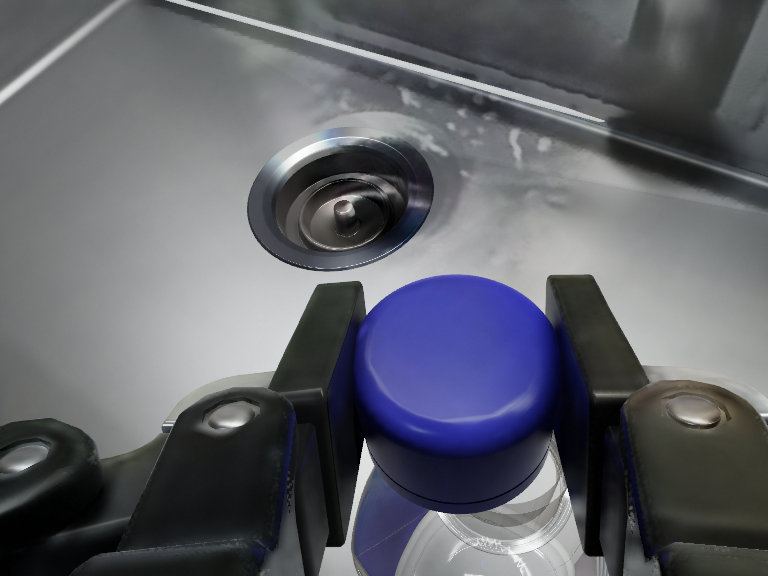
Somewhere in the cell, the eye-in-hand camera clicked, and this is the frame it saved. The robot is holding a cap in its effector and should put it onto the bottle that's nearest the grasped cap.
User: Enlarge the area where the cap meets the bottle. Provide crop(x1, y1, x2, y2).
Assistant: crop(230, 166, 640, 576)
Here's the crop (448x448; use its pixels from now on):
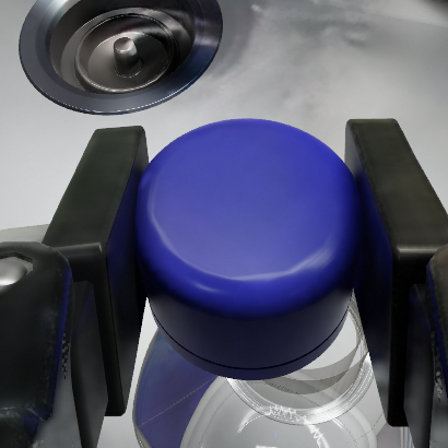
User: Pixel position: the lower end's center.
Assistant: (247, 282)
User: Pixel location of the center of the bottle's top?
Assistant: (302, 303)
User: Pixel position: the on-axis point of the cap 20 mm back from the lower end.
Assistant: (244, 206)
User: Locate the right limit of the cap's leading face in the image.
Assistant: (350, 289)
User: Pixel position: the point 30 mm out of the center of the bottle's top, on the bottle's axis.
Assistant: (311, 225)
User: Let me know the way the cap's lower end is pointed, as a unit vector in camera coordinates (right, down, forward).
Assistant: [0.10, 0.65, 0.75]
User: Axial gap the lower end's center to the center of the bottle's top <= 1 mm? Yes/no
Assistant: no
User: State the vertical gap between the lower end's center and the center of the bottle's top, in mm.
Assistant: 15.5 mm
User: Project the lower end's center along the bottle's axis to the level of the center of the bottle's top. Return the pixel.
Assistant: (249, 316)
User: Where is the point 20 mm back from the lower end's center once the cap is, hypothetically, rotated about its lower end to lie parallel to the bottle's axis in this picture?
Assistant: (244, 224)
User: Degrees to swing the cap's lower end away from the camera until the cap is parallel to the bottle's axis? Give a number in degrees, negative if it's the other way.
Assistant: 7.5
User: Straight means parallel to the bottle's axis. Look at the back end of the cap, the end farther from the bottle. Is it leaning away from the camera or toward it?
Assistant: Away
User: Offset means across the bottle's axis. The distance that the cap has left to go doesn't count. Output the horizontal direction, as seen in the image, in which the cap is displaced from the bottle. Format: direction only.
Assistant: left
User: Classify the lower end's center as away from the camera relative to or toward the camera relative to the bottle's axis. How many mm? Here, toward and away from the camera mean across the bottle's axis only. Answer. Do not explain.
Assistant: toward, 3.0 mm
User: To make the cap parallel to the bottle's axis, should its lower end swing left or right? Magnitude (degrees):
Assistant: left, 0.3 degrees
